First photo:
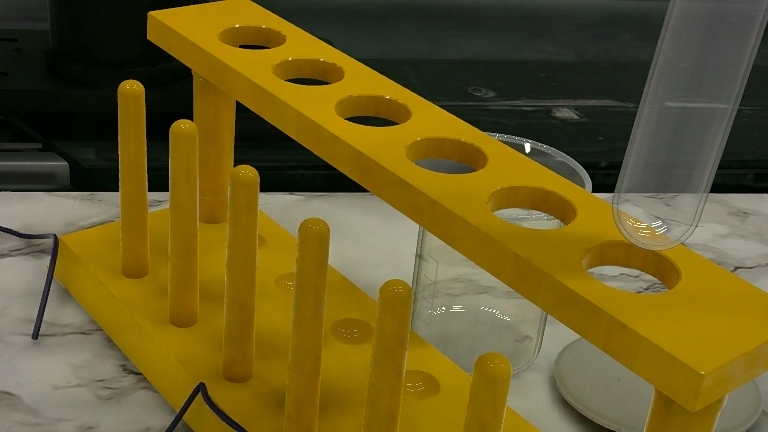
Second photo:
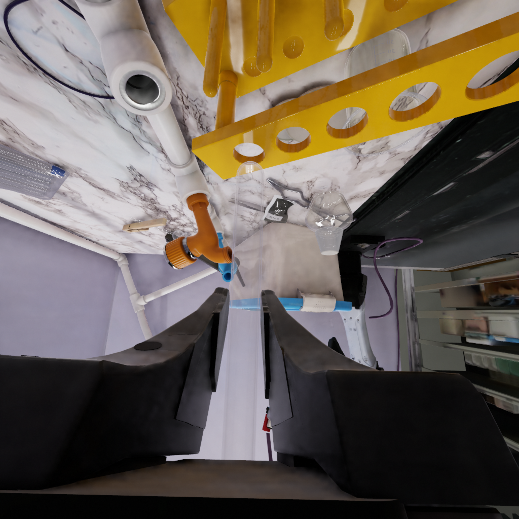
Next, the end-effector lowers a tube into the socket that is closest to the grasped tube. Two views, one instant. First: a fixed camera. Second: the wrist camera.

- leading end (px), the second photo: (251, 163)

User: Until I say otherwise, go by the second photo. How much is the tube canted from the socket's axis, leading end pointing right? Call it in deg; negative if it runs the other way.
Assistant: 0
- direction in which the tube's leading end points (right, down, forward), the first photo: [-0.16, 0.87, 0.47]
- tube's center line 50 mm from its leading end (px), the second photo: (248, 232)

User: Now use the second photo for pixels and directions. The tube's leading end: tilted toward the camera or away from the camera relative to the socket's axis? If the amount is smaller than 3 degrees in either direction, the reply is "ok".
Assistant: toward

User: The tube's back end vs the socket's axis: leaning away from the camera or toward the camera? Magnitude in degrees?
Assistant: away, 4 degrees

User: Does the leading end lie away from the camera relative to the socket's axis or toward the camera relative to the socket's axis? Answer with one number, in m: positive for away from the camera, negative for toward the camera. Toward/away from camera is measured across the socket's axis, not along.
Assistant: 0.0029

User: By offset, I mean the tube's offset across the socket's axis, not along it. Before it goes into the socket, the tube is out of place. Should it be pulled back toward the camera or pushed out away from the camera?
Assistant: Pulled back
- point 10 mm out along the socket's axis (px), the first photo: (640, 228)
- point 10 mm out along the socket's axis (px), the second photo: (248, 167)
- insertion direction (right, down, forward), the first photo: [-0.09, 0.87, 0.49]

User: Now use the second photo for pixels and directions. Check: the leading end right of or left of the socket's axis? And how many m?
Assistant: right, 0.0019 m

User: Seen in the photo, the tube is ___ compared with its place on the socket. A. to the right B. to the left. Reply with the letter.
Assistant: A
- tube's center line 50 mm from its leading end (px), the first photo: (710, 35)
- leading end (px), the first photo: (644, 244)
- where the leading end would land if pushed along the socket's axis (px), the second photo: (251, 157)
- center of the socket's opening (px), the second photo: (248, 154)
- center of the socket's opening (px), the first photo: (631, 266)
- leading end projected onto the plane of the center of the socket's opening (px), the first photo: (640, 261)

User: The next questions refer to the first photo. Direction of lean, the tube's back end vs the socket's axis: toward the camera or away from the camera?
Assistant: away

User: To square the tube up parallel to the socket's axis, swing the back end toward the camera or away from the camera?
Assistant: toward
